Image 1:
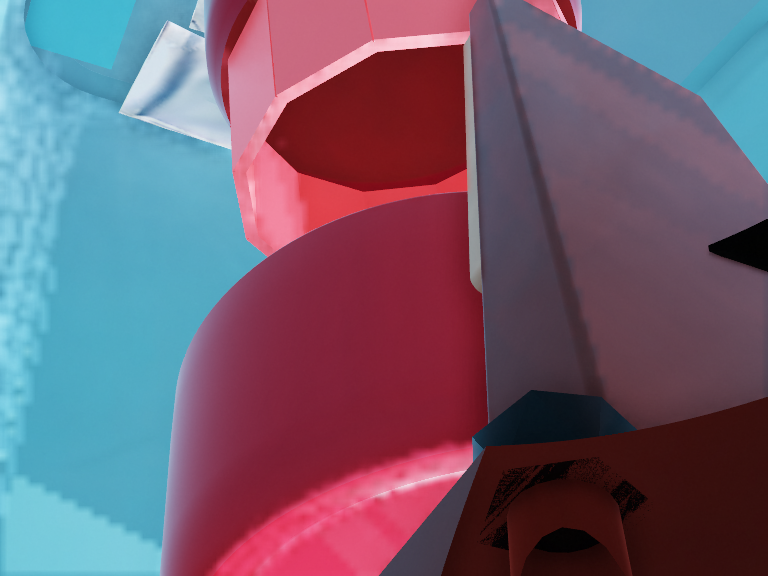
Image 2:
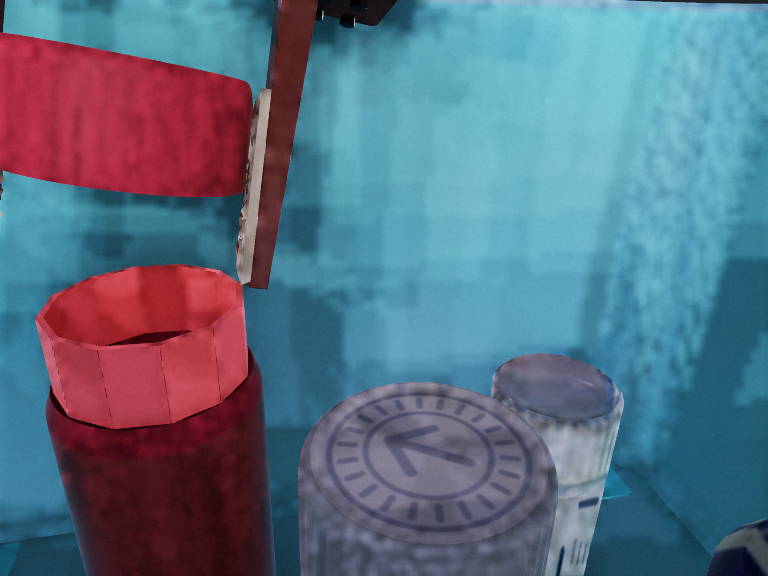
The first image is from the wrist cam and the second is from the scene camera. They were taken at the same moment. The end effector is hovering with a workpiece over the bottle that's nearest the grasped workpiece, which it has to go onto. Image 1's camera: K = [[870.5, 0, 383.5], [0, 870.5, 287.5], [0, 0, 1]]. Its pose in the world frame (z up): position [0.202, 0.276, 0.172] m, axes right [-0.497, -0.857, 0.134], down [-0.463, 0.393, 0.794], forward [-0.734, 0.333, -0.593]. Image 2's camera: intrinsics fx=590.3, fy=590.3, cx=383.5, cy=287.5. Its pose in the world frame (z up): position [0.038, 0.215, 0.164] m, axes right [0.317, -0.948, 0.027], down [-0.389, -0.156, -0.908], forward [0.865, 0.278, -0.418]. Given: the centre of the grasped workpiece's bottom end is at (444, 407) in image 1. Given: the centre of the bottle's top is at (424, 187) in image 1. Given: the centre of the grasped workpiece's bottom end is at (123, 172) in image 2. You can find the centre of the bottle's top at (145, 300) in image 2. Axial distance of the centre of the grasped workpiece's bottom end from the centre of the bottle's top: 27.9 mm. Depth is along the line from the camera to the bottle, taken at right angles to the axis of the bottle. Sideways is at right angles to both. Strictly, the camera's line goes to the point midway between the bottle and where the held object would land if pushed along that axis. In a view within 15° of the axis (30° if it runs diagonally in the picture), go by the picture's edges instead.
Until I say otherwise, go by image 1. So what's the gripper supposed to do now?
Tilt the workpiece's tail end 12.7° away from the camera, pivoting on its leading end. Move the workpiece 2.6 mm right. Then slide it straight on.

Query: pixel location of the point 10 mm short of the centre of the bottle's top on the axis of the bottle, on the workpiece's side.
(440, 257)

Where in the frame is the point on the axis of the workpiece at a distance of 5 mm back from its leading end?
(453, 449)

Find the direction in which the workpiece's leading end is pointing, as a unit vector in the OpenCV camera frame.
[-0.10, -0.65, 0.75]

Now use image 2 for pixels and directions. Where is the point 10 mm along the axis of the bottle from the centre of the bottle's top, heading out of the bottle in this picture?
(139, 258)

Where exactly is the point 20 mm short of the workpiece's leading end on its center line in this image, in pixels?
(129, 70)

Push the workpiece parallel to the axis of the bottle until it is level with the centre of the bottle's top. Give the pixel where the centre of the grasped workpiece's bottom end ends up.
(142, 296)

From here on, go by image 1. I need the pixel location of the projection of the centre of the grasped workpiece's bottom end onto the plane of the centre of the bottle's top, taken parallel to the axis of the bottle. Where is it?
(401, 188)

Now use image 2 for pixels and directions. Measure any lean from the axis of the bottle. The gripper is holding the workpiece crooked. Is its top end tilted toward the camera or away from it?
away

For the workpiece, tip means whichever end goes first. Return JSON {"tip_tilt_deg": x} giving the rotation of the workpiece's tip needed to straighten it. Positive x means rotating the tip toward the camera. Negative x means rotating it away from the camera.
{"tip_tilt_deg": -5.4}

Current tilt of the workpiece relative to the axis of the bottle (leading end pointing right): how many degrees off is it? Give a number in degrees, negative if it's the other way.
-11.5

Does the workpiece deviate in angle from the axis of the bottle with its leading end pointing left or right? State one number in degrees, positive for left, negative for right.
11.5
